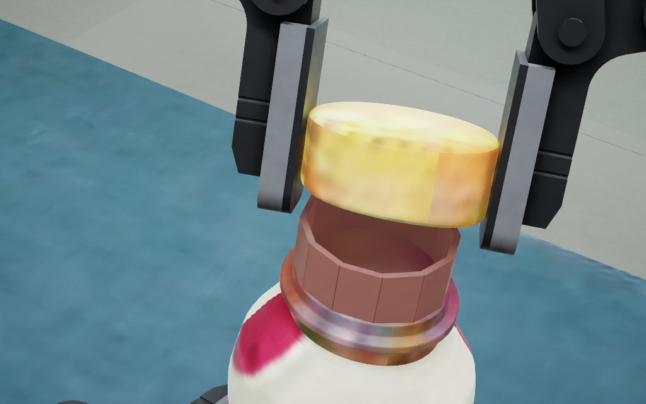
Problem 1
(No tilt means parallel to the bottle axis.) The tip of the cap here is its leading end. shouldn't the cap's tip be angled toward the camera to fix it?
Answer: no

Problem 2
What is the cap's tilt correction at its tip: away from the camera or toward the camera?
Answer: The tip needs 18.4° away from the camera.

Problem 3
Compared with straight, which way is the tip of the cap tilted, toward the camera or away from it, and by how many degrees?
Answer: Toward the camera, 18.4°

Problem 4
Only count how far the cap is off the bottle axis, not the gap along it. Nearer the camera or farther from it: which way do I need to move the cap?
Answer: Nearer the camera.

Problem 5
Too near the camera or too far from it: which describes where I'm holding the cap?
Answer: Too far from it.

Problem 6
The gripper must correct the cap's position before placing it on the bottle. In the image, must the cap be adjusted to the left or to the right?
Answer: To the left
